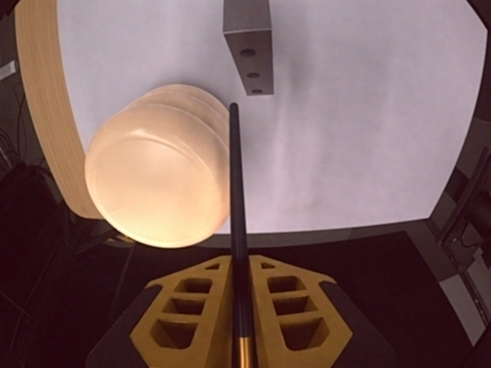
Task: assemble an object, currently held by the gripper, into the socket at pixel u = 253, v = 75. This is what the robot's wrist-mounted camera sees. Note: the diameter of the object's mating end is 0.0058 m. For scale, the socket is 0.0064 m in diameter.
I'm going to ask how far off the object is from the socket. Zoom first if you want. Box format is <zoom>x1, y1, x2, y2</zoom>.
<zoom>190, 50, 300, 160</zoom>
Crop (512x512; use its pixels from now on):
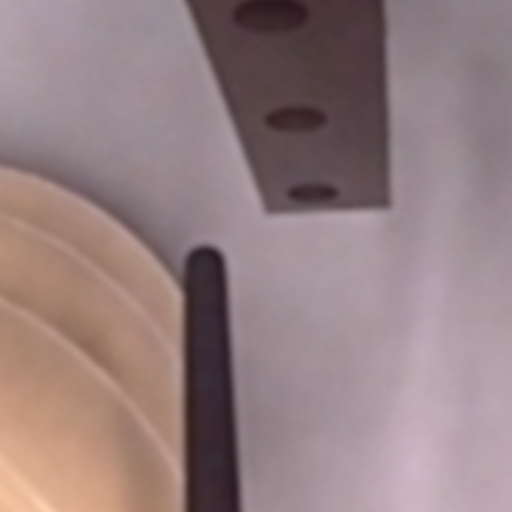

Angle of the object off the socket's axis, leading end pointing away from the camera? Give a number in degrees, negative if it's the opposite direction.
8

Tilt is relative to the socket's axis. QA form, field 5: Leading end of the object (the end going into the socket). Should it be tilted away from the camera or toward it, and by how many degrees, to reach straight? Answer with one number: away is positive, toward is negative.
-8°

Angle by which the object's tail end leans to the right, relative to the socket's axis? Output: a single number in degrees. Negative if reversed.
1

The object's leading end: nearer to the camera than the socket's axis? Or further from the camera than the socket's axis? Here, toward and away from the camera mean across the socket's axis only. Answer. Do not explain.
Further

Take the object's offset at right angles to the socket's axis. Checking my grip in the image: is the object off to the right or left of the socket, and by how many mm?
Left, 10 mm

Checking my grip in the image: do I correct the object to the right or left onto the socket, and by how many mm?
Right, 10 mm
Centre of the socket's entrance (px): (295, 119)
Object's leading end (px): (204, 247)
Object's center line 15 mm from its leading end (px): (208, 385)
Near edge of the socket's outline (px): (296, 106)
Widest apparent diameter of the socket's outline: 63 px
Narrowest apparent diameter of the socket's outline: 26 px
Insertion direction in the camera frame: [-0.02, -1.00, -0.04]
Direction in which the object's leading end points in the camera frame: [-0.04, -0.99, 0.11]
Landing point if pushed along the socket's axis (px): (203, 129)
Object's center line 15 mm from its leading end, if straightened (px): (206, 391)
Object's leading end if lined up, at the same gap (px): (299, 239)
